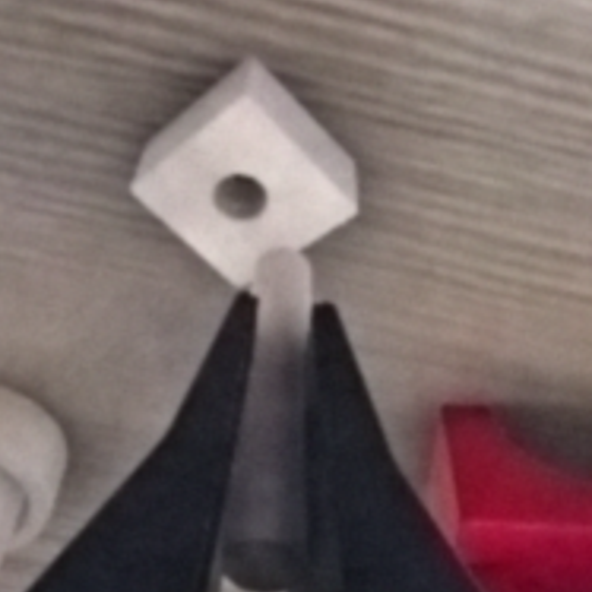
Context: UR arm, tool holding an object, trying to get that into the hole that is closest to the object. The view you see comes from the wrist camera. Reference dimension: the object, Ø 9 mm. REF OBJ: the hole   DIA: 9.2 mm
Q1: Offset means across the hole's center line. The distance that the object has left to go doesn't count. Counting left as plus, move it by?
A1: 8.4 mm

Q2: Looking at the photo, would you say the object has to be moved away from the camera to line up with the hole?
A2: No
